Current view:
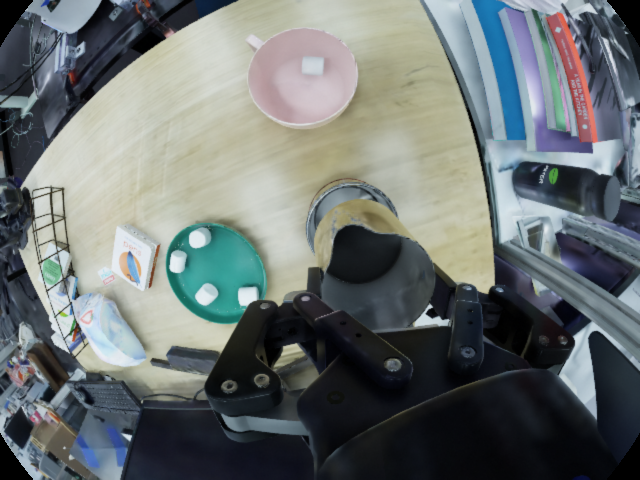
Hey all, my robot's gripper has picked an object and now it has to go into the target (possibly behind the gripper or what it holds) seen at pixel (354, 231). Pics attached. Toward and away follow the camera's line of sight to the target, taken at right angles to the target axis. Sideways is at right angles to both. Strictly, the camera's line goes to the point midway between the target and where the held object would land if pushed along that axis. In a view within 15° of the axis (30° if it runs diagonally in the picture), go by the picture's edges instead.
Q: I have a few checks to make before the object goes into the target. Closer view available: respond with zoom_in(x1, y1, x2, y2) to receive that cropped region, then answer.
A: zoom_in(180, 110, 410, 340)
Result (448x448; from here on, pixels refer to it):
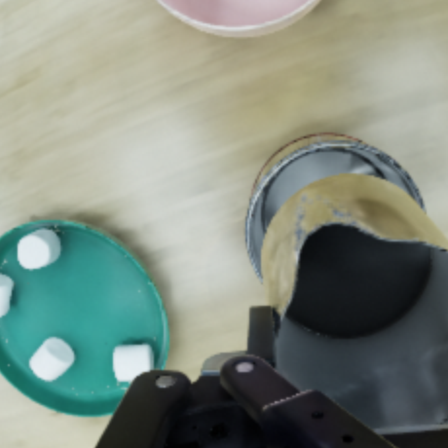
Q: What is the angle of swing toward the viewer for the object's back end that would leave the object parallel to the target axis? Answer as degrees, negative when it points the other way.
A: 0
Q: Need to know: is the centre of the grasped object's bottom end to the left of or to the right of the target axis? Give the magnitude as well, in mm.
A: left, 1 mm
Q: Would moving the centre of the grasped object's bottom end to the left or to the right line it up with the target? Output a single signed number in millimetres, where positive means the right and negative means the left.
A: 1
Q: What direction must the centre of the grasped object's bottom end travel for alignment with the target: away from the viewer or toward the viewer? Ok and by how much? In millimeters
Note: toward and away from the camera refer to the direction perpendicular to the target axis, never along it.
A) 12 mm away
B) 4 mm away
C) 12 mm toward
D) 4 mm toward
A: A
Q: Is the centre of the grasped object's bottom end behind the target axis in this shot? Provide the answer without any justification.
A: no
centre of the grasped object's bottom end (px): (349, 261)
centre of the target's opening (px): (339, 236)
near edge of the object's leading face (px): (312, 182)
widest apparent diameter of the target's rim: 177 px
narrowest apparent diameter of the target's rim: 169 px
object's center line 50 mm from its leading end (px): (369, 305)
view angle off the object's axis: 20°
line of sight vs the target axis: 17°
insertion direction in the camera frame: [0.00, -0.30, 0.95]
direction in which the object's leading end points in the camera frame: [0.00, -0.30, 0.95]
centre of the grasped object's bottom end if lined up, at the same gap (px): (361, 283)
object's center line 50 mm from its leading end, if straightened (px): (369, 304)
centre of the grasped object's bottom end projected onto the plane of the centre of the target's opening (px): (330, 219)
